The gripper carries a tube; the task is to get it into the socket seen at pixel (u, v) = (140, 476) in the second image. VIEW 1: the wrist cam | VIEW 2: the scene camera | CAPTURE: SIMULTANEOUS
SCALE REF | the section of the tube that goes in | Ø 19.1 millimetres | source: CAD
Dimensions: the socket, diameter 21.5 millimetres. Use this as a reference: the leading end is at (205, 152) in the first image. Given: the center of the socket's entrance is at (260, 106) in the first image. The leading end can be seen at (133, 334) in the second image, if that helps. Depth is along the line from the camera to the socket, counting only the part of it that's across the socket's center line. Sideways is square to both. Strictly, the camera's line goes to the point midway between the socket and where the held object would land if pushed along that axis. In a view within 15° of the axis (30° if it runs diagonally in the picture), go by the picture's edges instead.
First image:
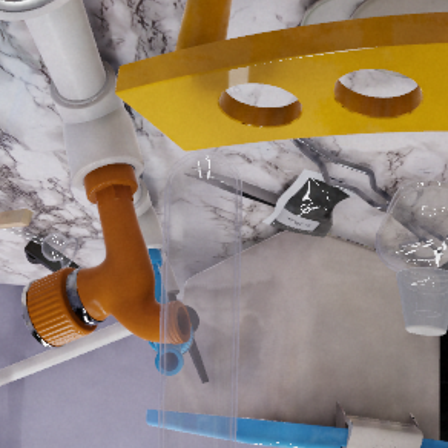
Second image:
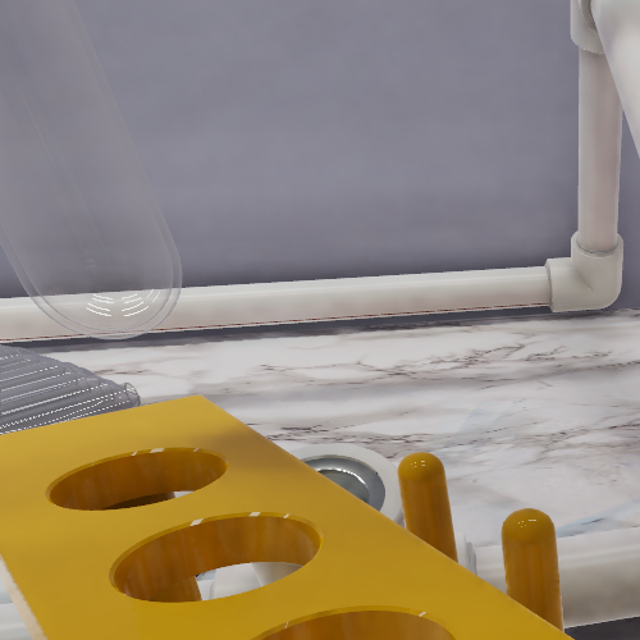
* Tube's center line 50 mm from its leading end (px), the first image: (199, 345)
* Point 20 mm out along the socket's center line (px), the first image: (252, 171)
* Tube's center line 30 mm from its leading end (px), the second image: (22, 97)
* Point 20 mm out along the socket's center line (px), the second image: (94, 331)
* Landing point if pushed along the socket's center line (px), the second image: (166, 445)
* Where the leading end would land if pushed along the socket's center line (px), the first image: (213, 100)
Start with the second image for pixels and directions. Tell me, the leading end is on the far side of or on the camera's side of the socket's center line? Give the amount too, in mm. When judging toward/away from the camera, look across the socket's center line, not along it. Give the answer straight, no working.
Far side, 11.7 mm
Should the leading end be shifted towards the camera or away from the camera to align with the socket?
Towards
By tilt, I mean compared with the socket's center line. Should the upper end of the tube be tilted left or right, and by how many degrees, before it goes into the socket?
Right, 9 degrees
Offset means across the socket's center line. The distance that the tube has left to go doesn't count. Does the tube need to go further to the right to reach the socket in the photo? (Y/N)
N
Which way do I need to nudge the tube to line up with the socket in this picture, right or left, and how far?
Left, 4.4 mm
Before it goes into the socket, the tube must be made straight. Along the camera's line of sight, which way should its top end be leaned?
Away from the camera
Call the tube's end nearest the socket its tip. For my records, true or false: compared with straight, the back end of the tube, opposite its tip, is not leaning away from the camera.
True
